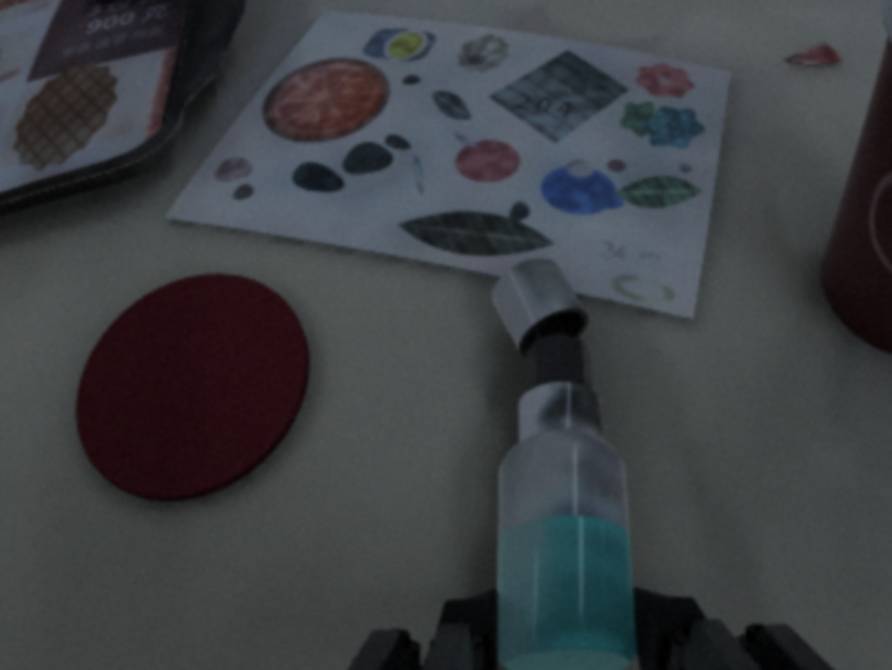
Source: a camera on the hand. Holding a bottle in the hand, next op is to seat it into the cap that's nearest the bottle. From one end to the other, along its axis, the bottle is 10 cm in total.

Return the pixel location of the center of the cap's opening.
(554, 333)
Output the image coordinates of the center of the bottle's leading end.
(558, 352)
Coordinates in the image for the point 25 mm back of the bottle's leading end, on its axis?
(560, 419)
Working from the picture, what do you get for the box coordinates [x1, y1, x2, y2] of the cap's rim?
[524, 311, 583, 354]
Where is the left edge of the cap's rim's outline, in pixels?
(525, 350)
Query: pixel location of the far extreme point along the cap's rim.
(561, 346)
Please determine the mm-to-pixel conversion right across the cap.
3.1
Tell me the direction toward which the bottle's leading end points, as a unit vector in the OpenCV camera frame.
[0.00, -0.87, 0.49]
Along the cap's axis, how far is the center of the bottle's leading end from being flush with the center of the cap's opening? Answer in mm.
6.9 mm
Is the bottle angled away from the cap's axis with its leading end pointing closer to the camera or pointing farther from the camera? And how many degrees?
12.8° farther
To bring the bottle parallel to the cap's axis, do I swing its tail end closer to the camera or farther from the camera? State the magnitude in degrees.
12.8° farther
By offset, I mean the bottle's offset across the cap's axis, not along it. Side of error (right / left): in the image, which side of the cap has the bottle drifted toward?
Left
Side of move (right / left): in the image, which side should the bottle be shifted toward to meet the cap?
Right
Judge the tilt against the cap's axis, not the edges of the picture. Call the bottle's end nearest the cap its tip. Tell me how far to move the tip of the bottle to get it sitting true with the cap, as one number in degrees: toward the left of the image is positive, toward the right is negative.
21.6°
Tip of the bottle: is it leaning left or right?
Right.
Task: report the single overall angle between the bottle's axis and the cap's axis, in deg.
25.0
